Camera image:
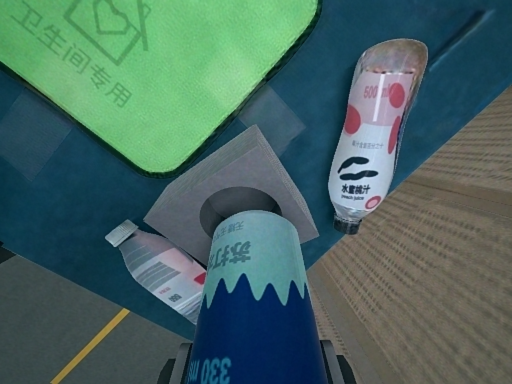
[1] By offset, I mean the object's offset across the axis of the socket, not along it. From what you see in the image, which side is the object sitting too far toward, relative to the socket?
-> The right

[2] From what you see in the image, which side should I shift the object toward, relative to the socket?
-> The left

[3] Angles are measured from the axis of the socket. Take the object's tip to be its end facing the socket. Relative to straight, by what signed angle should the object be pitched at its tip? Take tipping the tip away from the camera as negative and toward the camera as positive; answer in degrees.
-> -9°

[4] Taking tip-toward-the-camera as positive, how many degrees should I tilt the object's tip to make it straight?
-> -9 degrees

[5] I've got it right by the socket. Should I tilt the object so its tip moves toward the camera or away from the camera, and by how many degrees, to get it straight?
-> Tip away from the camera, 9°

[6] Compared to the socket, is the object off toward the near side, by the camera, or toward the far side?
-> Toward the far side, 5.0 mm.
